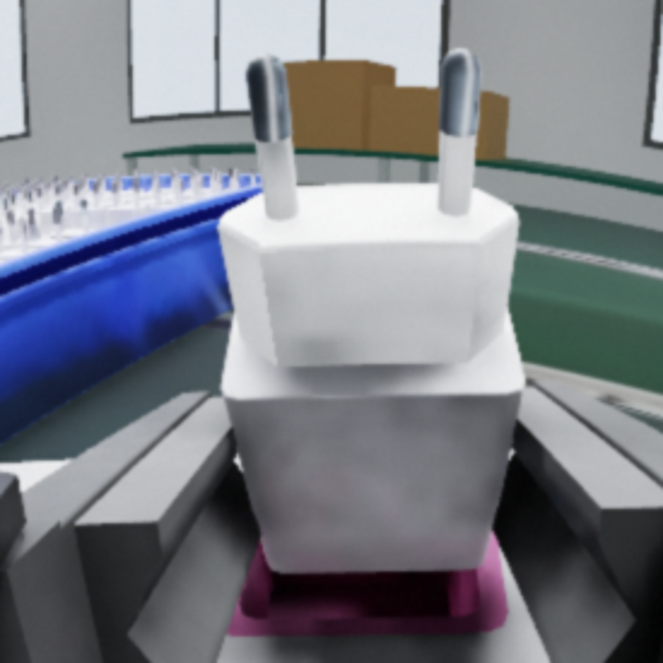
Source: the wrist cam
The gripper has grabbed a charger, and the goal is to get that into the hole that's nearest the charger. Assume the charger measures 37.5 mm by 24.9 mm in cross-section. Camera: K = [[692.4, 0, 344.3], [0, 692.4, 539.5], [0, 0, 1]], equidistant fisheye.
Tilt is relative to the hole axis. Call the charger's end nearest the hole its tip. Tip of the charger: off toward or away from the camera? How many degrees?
Away, 3°

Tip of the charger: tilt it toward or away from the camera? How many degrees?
Toward, 3°

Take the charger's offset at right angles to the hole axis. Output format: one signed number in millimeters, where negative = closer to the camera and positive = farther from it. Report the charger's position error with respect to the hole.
2.6

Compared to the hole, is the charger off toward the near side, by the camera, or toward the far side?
Toward the far side, 2.6 mm.

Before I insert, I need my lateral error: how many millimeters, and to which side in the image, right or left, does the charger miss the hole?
3.0 mm, right

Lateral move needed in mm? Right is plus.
-3.0 mm
